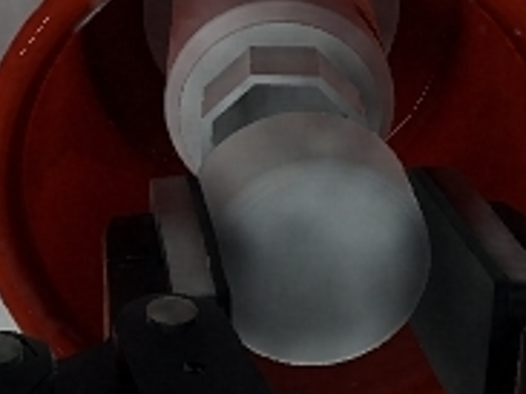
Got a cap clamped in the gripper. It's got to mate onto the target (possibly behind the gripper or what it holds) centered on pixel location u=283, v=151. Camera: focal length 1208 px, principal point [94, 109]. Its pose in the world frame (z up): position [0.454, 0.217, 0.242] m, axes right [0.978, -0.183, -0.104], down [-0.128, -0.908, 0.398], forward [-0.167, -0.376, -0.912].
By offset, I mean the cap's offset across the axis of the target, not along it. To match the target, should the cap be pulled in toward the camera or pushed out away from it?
Pulled in
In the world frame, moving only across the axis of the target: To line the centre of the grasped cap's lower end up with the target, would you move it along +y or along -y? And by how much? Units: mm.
2 mm +y
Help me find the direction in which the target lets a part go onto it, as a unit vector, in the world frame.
[0.00, 0.00, -1.00]
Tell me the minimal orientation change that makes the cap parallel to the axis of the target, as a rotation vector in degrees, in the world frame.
[2, -8, 0]
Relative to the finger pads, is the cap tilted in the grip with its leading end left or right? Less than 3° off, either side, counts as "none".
none
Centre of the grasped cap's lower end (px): [297, 218]
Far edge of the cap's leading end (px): [307, 318]
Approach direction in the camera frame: [0.10, -0.40, 0.91]
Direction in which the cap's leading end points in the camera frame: [-0.03, -0.35, 0.94]
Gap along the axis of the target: 17 mm
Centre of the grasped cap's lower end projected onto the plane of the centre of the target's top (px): [292, 165]
